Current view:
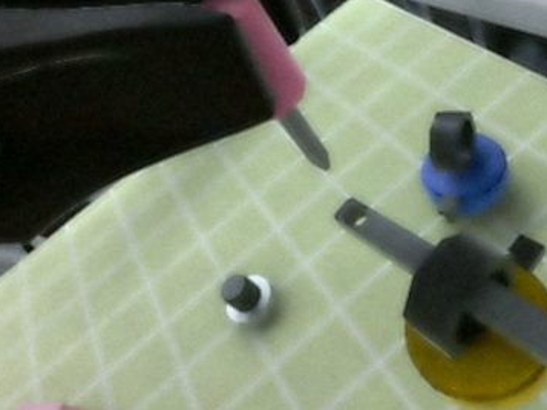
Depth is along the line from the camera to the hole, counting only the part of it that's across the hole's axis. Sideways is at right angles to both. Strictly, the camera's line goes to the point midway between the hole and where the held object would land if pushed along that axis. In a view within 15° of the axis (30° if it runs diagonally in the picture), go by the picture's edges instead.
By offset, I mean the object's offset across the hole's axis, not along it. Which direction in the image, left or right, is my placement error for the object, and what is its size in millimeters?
Right, 1.0 mm
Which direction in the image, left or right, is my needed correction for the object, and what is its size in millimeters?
Left, 1.0 mm
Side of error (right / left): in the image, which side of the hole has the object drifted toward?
Right
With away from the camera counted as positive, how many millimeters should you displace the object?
4.2 mm
